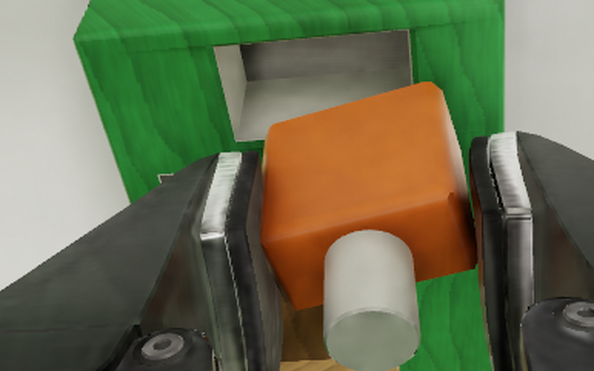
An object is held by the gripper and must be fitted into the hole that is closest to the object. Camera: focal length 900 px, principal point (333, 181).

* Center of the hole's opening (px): (317, 91)
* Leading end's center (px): (362, 136)
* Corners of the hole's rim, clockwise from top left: (209, 48), (411, 30), (418, 132), (233, 146)
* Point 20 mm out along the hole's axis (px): (311, 186)
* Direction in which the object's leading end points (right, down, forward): [0.00, -0.63, 0.78]
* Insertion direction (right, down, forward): [0.02, -0.64, 0.76]
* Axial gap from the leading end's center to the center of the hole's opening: 0.006 m
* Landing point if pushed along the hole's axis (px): (362, 111)
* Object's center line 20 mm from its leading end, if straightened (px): (363, 240)
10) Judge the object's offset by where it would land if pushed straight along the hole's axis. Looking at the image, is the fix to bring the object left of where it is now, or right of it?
The fix is to bring it left.
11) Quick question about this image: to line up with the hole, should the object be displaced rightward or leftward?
It should be displaced leftward.
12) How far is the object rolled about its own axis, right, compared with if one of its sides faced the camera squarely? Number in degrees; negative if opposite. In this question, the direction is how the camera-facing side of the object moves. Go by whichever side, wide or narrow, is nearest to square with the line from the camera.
-15
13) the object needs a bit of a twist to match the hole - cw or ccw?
cw
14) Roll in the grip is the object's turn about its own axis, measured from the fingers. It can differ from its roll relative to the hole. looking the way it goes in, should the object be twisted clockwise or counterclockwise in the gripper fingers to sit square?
clockwise
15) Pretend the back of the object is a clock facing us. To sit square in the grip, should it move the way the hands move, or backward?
It should move the way the hands move, 13°.
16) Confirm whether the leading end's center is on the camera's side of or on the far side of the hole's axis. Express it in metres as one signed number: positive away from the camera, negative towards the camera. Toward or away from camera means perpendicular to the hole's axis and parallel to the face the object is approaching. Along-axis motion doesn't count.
0.003
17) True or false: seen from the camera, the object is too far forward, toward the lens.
False
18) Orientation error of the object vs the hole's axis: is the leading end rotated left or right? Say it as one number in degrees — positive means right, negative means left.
-1
